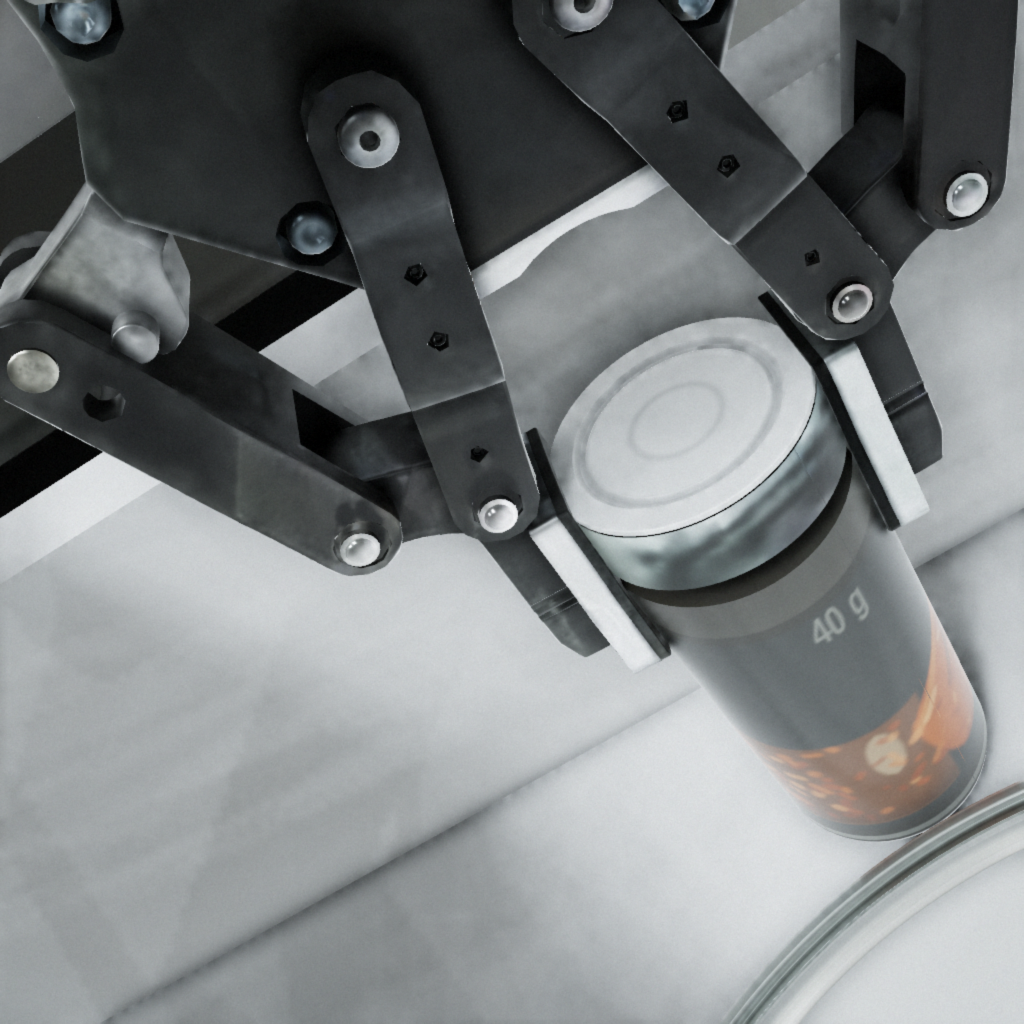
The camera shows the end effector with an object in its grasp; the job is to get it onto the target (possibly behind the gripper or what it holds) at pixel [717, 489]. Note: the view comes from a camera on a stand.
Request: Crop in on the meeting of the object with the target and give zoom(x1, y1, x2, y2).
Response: zoom(484, 140, 1024, 680)
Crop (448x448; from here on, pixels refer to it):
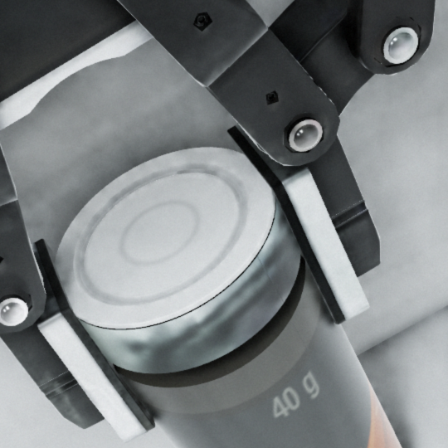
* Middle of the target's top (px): (193, 289)
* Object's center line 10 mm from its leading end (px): (165, 243)
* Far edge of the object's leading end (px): (151, 221)
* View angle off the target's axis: 42°
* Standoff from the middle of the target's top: 2.9 mm
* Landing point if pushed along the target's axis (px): (194, 290)
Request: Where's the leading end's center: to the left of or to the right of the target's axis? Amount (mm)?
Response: 0.2 mm right
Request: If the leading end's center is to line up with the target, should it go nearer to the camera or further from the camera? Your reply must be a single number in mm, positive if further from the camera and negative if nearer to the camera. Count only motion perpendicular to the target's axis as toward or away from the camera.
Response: 0.3
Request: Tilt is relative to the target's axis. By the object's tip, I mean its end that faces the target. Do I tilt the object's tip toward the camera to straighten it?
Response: No.
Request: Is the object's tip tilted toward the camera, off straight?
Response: Yes.
